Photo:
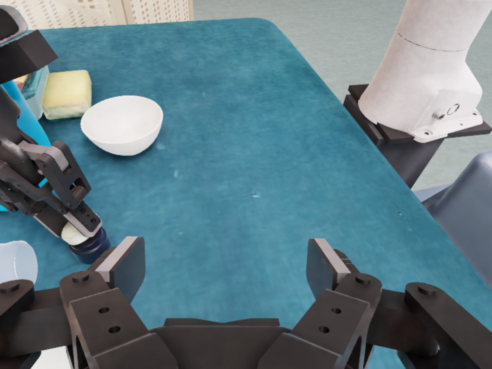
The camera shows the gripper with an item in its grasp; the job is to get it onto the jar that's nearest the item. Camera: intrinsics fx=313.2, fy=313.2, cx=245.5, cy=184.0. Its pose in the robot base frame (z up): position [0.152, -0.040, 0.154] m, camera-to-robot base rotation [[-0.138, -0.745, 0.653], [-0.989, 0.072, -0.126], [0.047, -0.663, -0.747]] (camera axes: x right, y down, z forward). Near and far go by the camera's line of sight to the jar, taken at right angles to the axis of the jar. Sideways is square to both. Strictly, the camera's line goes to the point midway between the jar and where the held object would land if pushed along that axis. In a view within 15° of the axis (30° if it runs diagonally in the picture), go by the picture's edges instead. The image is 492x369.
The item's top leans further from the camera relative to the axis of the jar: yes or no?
Yes
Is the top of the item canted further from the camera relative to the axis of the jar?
Yes
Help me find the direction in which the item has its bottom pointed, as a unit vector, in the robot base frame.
[-0.14, -0.39, -0.91]
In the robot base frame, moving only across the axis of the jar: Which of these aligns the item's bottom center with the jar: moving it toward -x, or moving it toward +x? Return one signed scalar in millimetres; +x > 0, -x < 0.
1
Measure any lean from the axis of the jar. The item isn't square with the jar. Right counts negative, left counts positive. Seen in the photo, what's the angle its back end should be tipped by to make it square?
-15°
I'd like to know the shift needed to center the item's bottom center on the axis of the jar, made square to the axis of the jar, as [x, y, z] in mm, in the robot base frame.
[1.1, 3.0, 0.0]
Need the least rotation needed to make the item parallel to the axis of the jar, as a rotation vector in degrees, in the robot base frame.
[23, -8, 0]
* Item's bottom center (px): (84, 229)
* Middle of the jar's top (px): (84, 234)
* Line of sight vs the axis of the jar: 40°
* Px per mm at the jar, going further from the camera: 0.7
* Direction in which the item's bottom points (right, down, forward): [0.36, 0.68, 0.64]
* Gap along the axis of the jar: 10 mm
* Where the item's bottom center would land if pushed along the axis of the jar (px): (87, 234)
